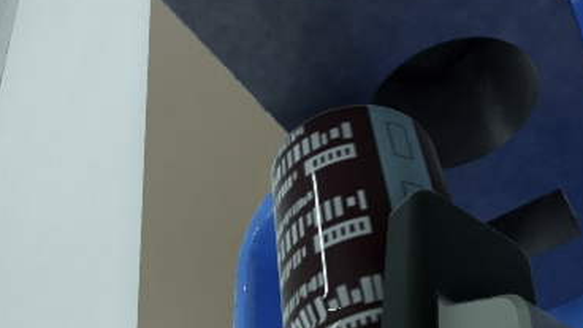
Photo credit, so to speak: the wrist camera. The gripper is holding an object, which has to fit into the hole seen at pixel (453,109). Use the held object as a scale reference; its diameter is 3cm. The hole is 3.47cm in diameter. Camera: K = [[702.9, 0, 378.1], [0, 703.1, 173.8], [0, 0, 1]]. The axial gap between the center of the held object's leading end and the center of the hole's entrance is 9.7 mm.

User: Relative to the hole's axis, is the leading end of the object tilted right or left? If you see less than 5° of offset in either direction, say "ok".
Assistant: ok

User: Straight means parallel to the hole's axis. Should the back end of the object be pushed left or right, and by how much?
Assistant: Right, 2.3°

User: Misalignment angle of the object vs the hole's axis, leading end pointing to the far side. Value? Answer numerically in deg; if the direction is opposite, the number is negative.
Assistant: 4.7

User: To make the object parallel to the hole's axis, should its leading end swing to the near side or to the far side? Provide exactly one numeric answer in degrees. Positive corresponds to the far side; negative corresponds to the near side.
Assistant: -4.7

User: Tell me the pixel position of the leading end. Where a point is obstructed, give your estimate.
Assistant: [353, 165]

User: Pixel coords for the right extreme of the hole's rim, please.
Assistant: [538, 79]

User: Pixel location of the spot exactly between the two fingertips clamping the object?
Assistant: [392, 290]

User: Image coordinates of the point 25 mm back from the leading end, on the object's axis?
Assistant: [375, 274]

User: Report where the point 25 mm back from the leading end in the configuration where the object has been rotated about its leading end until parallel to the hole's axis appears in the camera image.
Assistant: [384, 279]

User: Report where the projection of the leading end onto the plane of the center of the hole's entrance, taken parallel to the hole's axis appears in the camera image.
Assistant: [343, 129]
